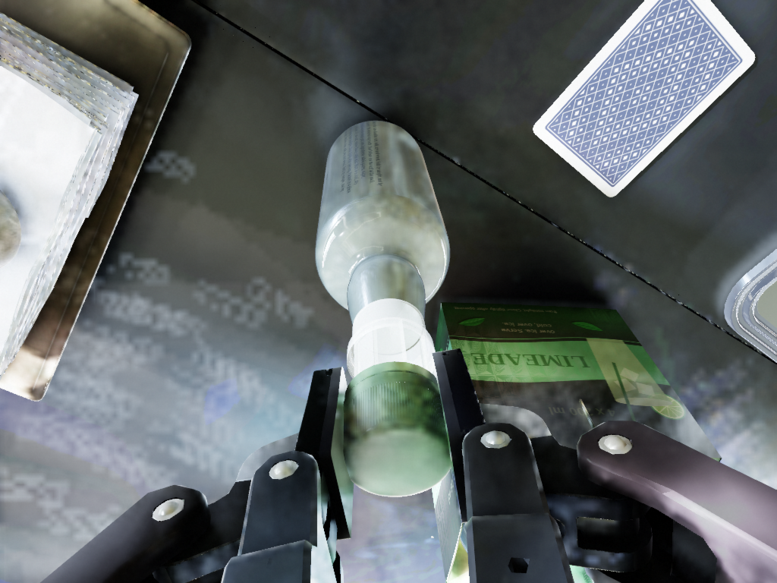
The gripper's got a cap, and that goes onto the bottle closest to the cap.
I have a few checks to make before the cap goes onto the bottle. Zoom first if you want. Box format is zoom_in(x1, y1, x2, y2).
zoom_in(290, 300, 480, 490)
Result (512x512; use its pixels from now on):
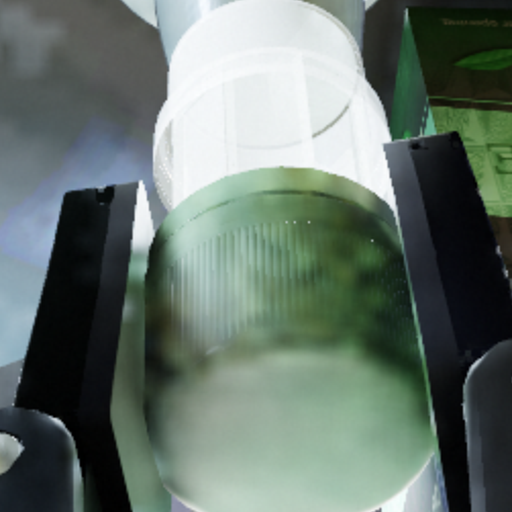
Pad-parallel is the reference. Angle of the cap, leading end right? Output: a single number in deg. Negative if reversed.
+1
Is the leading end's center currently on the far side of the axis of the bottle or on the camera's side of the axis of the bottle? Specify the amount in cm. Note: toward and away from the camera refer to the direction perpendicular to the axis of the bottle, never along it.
0.18 cm to the far side
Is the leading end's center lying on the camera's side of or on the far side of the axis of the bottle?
Far side
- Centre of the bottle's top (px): [279, 242]
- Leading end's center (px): [279, 266]
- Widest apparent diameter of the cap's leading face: 266 px
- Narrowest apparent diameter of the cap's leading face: 194 px
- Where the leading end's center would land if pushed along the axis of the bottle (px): [278, 255]
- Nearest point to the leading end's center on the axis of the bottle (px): [280, 253]
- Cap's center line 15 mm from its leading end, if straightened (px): [290, 395]
